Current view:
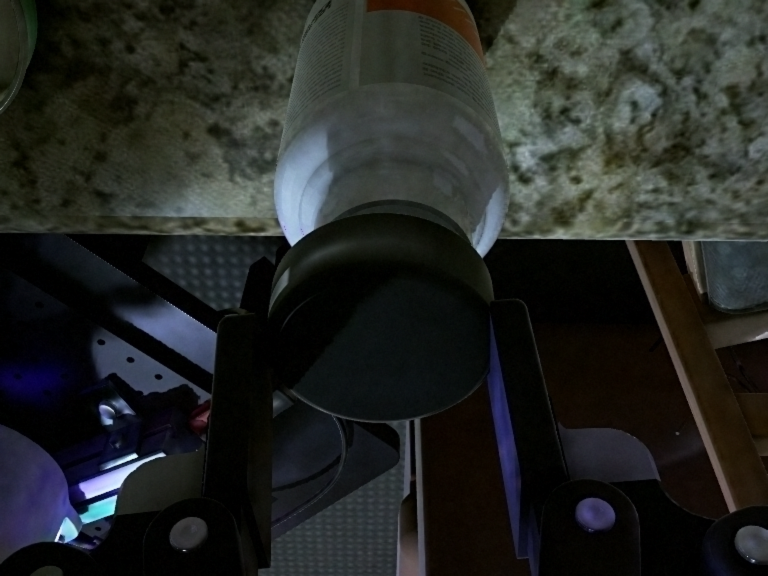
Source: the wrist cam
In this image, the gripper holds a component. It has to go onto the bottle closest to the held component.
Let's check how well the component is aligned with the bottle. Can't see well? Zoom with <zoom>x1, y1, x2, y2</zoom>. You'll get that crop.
<zoom>180, 30, 570, 420</zoom>
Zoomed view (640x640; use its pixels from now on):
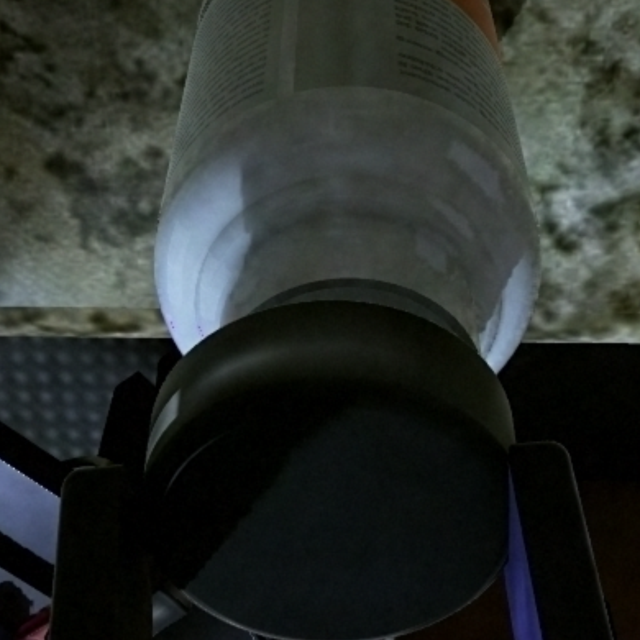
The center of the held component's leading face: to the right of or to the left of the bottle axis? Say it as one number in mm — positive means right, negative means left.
-1.9
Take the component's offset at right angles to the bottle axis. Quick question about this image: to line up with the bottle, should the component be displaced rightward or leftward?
It should be displaced rightward.
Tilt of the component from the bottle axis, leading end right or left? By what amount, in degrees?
left, 1°
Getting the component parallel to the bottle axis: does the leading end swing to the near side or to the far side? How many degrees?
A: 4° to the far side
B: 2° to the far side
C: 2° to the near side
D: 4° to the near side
A
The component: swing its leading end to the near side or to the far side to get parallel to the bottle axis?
far side
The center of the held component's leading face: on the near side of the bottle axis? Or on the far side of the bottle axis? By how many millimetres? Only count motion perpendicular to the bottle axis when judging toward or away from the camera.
far side, 0.1 mm
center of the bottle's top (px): (348, 392)
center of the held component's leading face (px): (331, 439)
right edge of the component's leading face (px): (512, 437)
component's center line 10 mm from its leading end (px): (332, 504)
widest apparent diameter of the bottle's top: 272 px
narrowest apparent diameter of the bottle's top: 213 px
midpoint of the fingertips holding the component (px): (332, 512)
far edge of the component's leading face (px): (332, 558)
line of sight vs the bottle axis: 38°
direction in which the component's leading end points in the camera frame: [-0.01, -0.69, 0.73]
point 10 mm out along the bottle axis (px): (349, 447)
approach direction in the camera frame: [0.00, -0.63, 0.77]
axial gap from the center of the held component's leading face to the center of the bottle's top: 8.4 mm
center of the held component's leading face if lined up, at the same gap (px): (349, 438)
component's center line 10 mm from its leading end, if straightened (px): (331, 500)
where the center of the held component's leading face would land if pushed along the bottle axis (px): (332, 392)
